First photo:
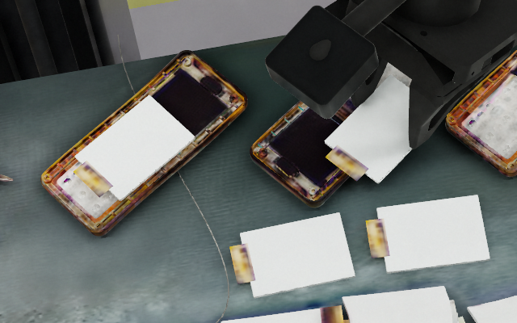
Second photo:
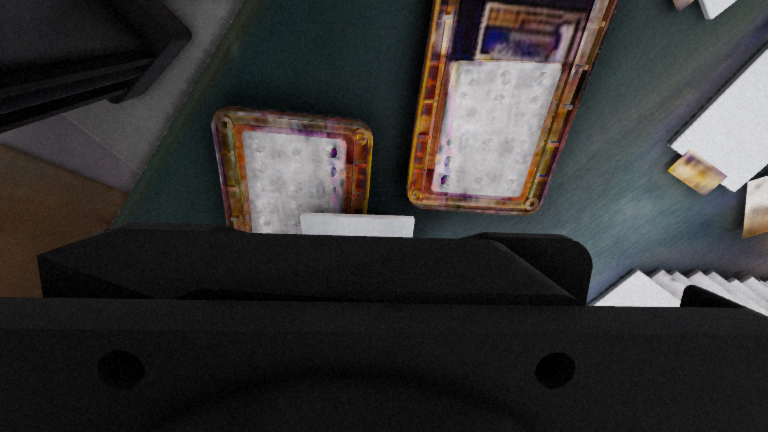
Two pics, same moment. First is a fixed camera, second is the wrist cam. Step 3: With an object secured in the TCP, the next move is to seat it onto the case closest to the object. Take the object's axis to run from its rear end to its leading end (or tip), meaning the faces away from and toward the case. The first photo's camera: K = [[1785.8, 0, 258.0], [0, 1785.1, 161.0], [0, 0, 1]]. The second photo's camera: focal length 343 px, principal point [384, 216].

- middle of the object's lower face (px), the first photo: [384, 129]

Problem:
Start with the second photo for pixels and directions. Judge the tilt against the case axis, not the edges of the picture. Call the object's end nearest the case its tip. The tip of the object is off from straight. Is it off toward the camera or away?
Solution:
toward

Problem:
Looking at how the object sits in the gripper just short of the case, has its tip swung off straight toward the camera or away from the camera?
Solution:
Its tip has swung 2° toward the camera.
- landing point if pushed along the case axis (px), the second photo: [356, 263]
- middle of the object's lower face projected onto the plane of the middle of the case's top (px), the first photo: [384, 135]

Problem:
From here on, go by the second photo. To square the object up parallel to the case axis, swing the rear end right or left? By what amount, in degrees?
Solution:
left, 1°
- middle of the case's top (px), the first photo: [352, 110]

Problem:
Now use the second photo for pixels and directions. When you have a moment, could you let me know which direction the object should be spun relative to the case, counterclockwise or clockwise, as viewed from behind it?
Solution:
Clockwise

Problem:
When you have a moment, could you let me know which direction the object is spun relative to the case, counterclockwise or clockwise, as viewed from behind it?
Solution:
Counterclockwise
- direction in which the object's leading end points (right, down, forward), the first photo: [0.10, 0.46, 0.88]
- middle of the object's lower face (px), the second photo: [356, 273]
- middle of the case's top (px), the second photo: [297, 261]
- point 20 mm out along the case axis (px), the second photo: [287, 294]
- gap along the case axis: 6.7 mm

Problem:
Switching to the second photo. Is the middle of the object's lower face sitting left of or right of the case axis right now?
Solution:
right
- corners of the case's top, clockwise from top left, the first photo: [243, 150], [389, 18], [459, 71], [313, 208]
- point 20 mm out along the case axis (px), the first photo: [351, 92]

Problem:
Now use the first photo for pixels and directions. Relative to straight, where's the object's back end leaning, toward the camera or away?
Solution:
It's leaning toward the camera.
